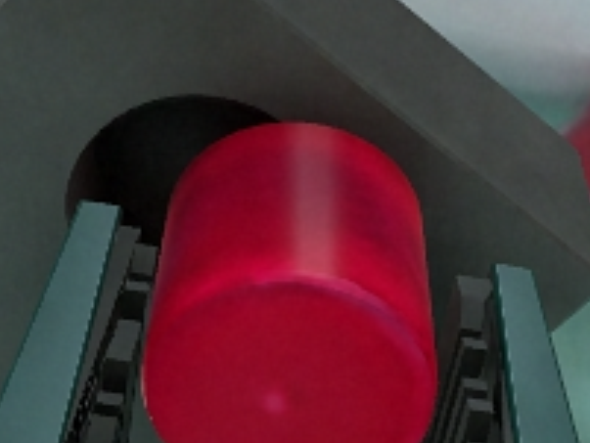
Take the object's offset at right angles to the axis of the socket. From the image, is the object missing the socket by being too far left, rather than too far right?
No

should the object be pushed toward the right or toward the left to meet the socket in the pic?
toward the left

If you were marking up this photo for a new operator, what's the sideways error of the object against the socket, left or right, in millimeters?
Right, 10.9 mm

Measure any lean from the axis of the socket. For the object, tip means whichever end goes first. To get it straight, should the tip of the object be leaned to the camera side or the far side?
Lean it 3° to the far side.
